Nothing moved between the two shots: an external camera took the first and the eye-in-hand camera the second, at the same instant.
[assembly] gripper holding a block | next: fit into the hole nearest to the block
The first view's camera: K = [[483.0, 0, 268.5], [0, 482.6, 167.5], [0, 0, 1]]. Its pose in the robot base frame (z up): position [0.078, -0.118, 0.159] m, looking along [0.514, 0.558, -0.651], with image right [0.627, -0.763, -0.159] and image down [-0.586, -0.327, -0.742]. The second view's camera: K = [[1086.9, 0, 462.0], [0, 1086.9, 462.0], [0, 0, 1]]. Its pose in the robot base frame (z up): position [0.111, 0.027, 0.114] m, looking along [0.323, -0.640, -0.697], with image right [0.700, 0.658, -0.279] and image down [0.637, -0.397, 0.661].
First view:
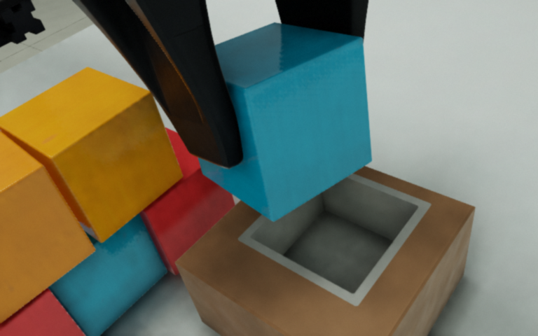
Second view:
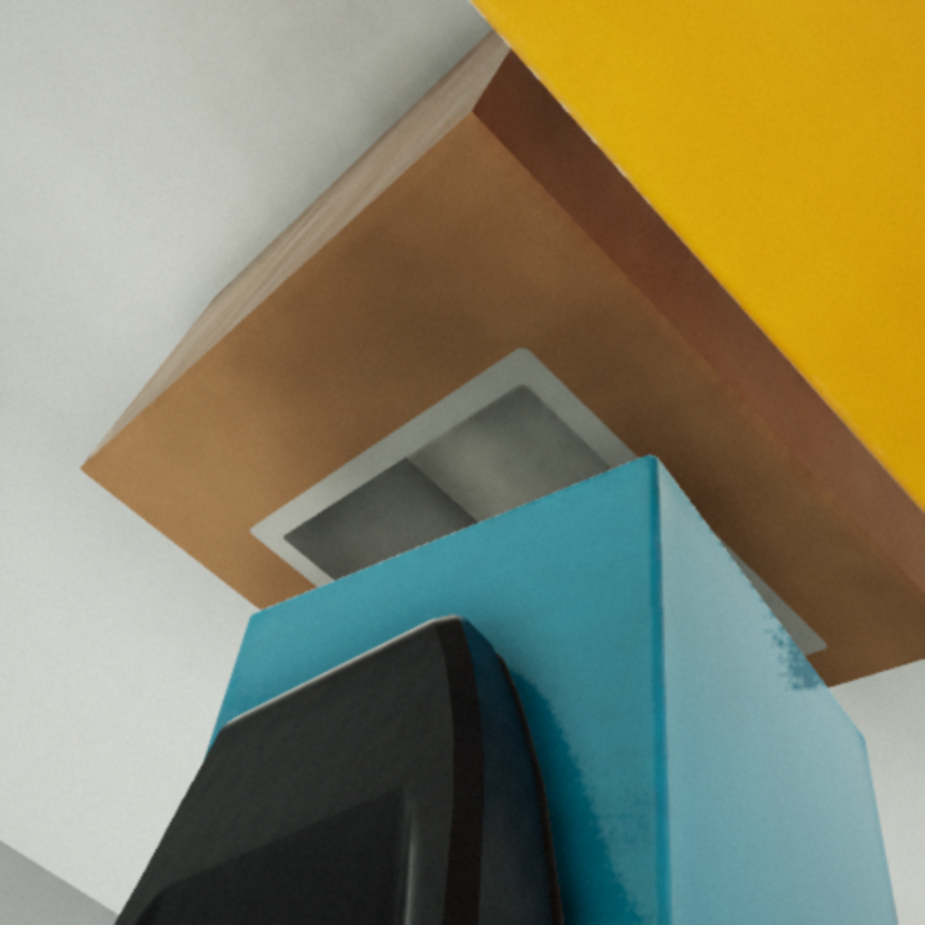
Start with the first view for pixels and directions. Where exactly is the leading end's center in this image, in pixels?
(284, 168)

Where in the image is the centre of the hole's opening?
(333, 221)

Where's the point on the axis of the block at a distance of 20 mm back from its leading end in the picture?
(274, 112)

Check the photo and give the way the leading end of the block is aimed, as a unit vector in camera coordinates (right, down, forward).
[0.17, 0.84, 0.51]

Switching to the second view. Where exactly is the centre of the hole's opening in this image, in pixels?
(520, 585)

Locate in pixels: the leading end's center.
(560, 674)

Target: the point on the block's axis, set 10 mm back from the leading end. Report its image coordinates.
(555, 775)

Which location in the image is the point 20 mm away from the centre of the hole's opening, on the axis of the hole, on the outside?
(471, 737)

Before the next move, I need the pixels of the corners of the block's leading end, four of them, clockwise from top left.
(247, 611), (654, 447), (866, 735), (498, 825)

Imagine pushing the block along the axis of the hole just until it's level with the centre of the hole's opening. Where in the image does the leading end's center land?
(603, 517)

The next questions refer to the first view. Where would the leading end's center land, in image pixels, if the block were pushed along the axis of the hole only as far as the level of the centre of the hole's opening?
(292, 210)

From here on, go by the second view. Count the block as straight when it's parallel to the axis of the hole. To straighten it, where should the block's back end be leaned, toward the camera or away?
It should be leaned away from the camera.

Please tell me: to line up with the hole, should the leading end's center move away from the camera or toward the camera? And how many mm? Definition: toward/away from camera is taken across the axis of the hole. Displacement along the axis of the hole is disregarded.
14.1 mm away

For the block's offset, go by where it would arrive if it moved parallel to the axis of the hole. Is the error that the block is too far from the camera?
No

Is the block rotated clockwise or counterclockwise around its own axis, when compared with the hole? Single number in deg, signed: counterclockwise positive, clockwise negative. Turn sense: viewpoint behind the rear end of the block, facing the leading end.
-12

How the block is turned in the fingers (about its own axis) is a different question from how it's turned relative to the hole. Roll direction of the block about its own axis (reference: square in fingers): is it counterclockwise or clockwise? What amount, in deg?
2° clockwise

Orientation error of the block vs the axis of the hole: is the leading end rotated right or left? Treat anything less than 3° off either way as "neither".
Left

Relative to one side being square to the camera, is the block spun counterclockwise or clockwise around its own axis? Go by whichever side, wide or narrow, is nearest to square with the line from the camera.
Counterclockwise

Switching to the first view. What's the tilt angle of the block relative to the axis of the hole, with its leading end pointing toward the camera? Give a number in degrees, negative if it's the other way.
10
